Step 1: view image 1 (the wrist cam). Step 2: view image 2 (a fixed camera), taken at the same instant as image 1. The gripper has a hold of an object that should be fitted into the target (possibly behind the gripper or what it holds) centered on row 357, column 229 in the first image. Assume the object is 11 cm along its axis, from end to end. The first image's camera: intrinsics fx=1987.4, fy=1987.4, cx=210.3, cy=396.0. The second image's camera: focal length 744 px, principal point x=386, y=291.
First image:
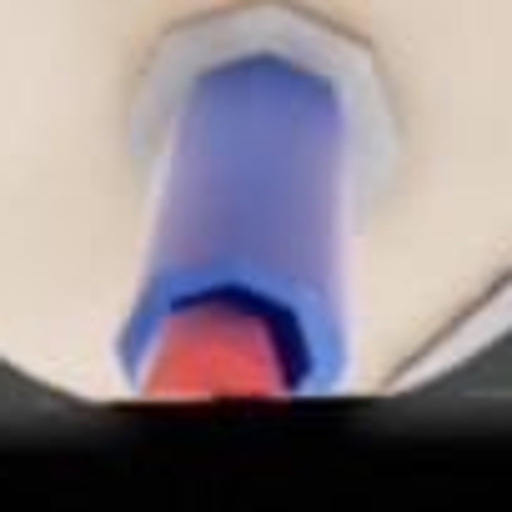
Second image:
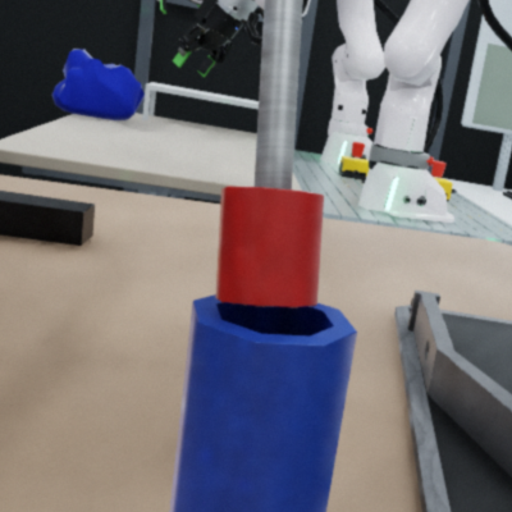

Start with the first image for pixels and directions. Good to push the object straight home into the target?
No. Tilt the object's tail end 3 degrees left and 13 degrees away from the camera, pivoting on its leading end. Shift the object 3 mm right. Then push it straight in.
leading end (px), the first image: x=209, y=366
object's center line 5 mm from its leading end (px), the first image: x=209, y=377
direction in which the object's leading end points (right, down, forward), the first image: [0.00, -0.30, 0.95]
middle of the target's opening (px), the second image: x=275, y=315
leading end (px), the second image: x=266, y=302
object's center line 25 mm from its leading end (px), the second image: x=273, y=169
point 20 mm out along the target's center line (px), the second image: x=289, y=214
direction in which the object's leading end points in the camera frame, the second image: [-0.07, 1.00, 0.06]
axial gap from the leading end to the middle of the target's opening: 3 mm
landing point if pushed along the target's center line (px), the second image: x=264, y=316
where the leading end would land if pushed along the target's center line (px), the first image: x=211, y=356
